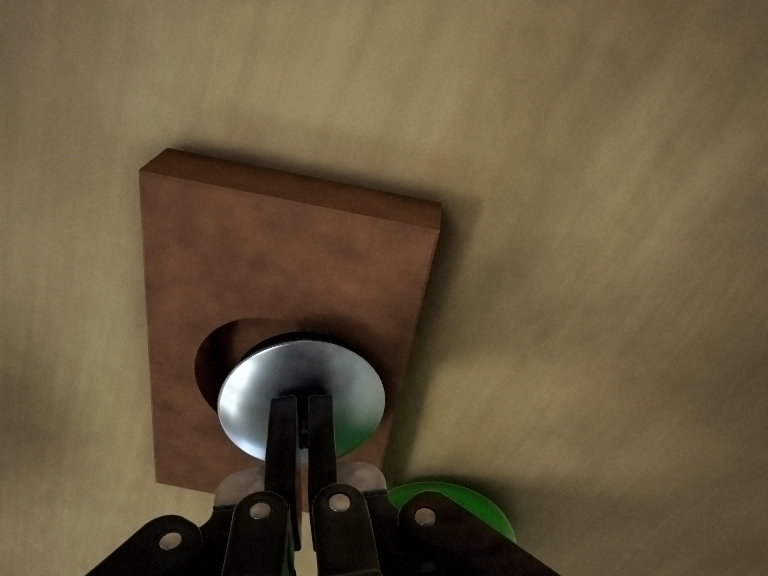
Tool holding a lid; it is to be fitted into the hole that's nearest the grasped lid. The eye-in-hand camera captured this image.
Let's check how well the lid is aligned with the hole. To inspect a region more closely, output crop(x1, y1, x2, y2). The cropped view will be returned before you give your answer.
crop(80, 170, 480, 570)
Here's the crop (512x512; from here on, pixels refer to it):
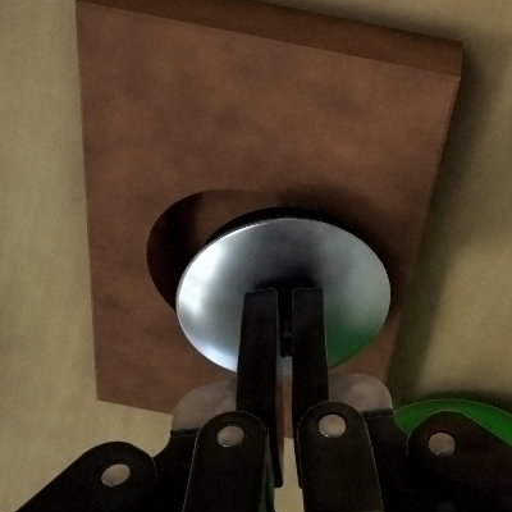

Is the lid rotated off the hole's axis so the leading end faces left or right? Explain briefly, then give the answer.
Leading end at [284, 281]
20 mm back along its center line: [286, 340]
If it were straight, that would be at [265, 339]
The difference has a component of 19.4 px right
At about 4.43 px/mm, that's 19.4 / 4.43 = 4.4 mm
Its rear end leans asin(4.4 / 20) = 13° that way, so its leading end points left
Final answer: left

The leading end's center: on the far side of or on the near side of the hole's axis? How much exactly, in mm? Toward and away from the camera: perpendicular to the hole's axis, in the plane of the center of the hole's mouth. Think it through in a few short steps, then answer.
Leading end at [284, 281], hole at [246, 272]
Gap along the axis ≈ 5.4 mm
Pushed straight in, it lands at [289, 267]
Its miss has a component of 19.4 px to the near side
Scale that way ≈ 2.92 px/mm
Offset = 19.4 / 2.92 = 6.6 mm
Final answer: near side, 6.6 mm
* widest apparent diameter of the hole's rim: 205 px
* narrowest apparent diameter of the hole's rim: 150 px
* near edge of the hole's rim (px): [272, 196]
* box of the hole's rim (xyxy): [146, 188, 346, 346]
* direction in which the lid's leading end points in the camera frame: [-0.13, -0.52, 0.84]
